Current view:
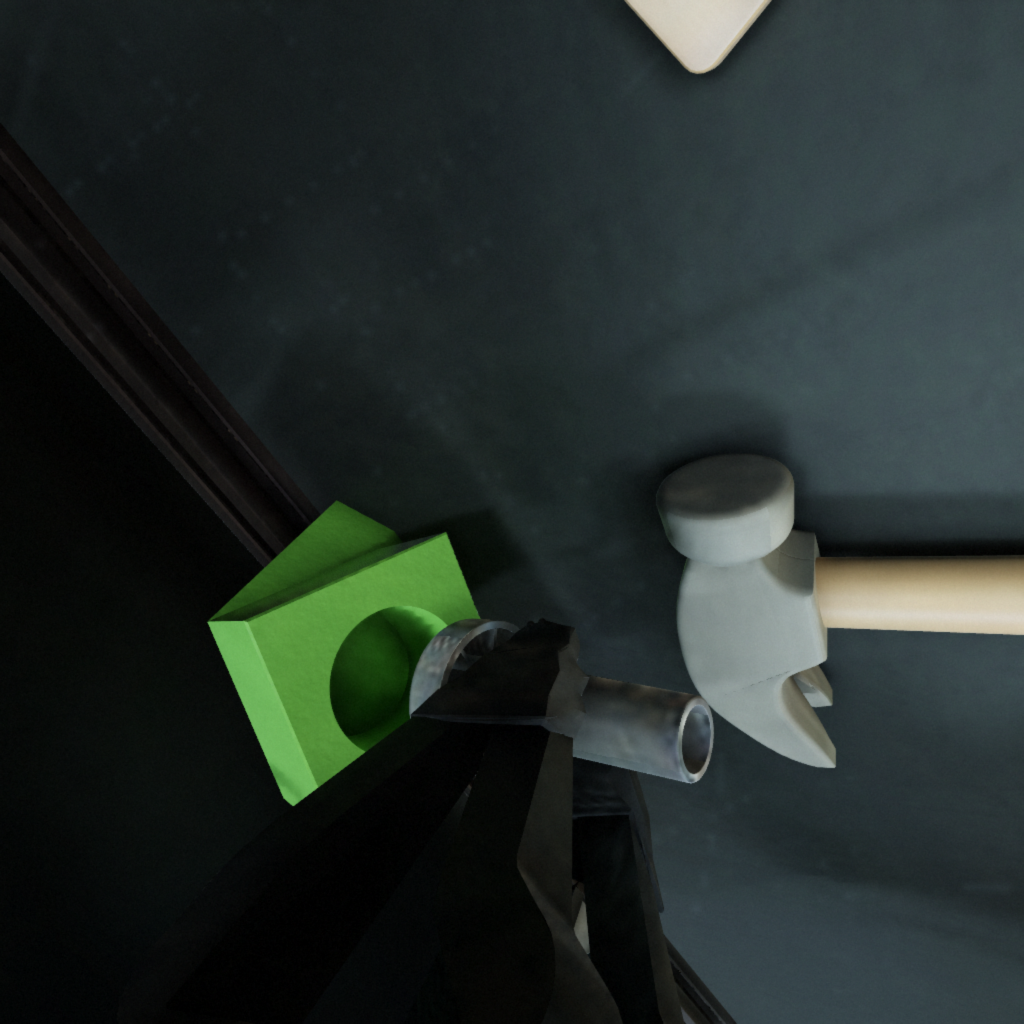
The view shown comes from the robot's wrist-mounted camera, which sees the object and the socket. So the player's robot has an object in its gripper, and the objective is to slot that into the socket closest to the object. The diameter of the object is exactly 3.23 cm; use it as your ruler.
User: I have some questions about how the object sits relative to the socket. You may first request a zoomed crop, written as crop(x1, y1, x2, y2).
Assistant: crop(130, 340, 760, 970)
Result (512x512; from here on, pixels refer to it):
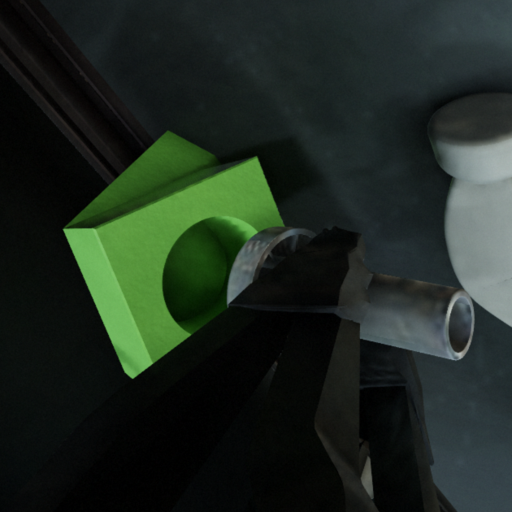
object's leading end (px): (269, 284)
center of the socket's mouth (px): (221, 276)
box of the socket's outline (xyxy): [162, 216, 272, 339]
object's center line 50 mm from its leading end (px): (435, 318)
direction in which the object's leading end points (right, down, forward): [-0.75, 0.04, 0.66]
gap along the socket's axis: 14 mm
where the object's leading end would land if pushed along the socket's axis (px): (245, 280)
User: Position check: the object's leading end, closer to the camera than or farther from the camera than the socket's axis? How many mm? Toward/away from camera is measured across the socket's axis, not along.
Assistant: farther, 8 mm
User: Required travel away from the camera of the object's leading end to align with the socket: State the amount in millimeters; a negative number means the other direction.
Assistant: -8
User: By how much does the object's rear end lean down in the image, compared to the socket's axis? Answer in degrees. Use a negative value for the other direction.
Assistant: 1
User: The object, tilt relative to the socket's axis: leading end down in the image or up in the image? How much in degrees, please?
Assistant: up, 1 degree
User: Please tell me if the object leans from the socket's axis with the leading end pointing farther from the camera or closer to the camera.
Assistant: closer
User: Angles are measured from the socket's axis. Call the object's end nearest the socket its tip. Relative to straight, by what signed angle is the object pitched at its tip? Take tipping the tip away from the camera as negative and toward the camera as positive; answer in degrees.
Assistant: +15°
